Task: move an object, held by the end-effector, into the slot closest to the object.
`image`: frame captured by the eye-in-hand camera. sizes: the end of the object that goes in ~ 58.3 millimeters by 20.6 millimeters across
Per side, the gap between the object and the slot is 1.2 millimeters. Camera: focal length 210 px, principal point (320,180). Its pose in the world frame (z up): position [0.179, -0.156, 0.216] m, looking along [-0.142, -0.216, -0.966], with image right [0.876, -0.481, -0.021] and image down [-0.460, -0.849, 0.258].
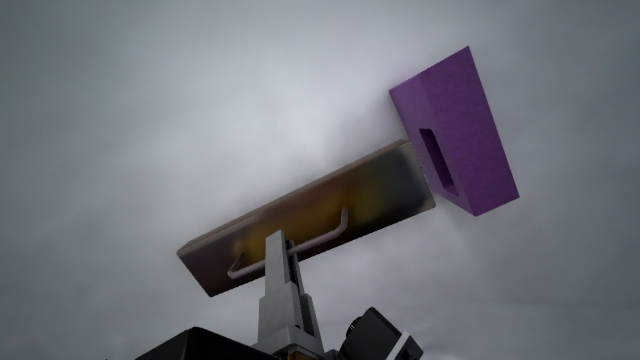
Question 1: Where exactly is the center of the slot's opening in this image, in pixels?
(438,162)
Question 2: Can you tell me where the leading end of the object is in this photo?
(419,171)
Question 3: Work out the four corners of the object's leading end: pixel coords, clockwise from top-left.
(402,137), (410,140), (438,206), (427,197)
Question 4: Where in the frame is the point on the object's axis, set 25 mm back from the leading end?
(390,184)
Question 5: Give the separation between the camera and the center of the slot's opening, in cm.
19.7 cm
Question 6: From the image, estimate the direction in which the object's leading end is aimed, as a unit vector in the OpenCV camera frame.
[0.88, -0.43, -0.20]
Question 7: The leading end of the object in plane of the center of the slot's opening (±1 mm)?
No
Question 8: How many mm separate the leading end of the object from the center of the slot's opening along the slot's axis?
18.1 mm
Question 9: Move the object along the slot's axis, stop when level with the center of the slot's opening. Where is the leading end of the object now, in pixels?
(441,160)
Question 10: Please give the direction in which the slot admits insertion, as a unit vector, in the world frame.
[1.00, 0.00, 0.00]
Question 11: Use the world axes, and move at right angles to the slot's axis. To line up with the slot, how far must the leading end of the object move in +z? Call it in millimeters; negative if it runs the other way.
-6.6
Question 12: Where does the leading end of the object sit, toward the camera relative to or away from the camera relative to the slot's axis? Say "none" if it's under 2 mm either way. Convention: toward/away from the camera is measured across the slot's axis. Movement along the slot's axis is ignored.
Toward
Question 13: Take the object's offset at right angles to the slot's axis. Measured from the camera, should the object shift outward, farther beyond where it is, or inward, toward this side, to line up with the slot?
Outward
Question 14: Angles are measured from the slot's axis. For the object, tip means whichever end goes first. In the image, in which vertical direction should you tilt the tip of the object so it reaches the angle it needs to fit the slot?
Up
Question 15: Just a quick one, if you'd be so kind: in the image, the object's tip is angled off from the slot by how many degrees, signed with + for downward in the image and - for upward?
+3°
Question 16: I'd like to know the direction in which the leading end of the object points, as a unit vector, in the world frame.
[1.00, -0.02, 0.06]
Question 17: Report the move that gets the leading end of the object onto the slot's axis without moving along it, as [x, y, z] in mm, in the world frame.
[0.0, -2.6, -6.6]
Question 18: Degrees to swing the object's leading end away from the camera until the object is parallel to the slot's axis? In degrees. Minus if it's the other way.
3
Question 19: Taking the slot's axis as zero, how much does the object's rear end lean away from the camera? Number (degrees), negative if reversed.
3
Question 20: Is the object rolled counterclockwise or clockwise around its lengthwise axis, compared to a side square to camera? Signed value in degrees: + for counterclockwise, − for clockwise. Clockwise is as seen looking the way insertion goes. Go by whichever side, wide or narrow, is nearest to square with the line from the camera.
-21
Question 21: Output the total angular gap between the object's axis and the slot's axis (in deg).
4 degrees
